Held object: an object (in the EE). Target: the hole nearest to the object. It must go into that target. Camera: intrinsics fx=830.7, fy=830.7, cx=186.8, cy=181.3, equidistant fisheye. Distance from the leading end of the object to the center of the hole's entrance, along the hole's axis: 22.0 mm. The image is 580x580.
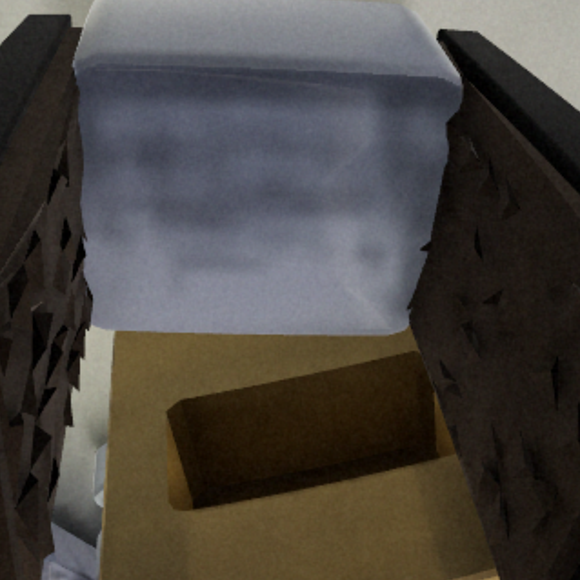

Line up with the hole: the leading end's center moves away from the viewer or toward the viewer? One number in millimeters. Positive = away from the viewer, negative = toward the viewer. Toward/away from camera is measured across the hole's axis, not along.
+1.6
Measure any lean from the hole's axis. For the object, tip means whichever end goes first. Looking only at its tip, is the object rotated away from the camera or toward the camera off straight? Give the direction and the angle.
Away from the camera, 8°
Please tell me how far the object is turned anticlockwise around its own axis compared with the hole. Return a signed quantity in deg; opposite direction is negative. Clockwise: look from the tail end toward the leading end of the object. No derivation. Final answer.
-3
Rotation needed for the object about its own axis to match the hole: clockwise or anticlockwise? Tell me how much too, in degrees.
Anticlockwise, 3 degrees
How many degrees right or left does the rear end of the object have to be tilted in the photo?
13° left.
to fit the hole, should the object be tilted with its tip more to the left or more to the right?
right
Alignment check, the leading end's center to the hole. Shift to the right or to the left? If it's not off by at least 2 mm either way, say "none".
Right
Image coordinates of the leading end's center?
[244, 283]
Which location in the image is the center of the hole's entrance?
[310, 426]
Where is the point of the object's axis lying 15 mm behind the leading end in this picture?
[255, 153]
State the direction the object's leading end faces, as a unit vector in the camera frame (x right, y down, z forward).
[-0.03, 0.85, 0.53]
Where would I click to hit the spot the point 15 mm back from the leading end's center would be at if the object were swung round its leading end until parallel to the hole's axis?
[215, 146]
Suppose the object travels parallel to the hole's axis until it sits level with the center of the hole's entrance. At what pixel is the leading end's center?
[276, 442]
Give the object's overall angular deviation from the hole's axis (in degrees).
16 degrees
